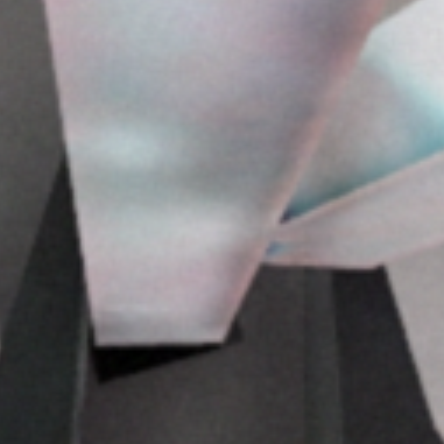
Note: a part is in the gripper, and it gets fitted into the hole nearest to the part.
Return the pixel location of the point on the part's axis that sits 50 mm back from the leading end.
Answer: [160, 154]
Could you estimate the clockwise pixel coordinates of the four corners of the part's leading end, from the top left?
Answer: [98, 250], [219, 248], [221, 342], [96, 345]
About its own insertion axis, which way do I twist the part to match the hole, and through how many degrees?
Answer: Counterclockwise, through 14 degrees.
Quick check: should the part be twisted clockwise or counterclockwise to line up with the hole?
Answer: counterclockwise
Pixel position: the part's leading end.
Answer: [159, 296]
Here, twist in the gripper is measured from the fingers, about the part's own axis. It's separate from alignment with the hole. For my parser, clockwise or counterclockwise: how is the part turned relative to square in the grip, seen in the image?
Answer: counterclockwise
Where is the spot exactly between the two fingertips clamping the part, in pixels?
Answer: [207, 67]
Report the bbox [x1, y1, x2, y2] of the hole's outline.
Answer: [73, 233, 244, 384]
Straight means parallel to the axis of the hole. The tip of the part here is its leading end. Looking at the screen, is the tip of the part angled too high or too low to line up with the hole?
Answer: Too high
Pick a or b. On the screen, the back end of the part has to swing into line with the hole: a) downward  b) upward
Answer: b
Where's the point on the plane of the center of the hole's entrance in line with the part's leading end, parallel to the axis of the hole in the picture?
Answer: [158, 300]
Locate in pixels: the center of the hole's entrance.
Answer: [157, 306]
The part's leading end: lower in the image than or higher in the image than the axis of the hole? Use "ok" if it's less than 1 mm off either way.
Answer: ok
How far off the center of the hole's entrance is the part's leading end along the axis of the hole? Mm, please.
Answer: Hard to tell when looking along the axis: about 0 to 5 mm. A look from the side would settle it.
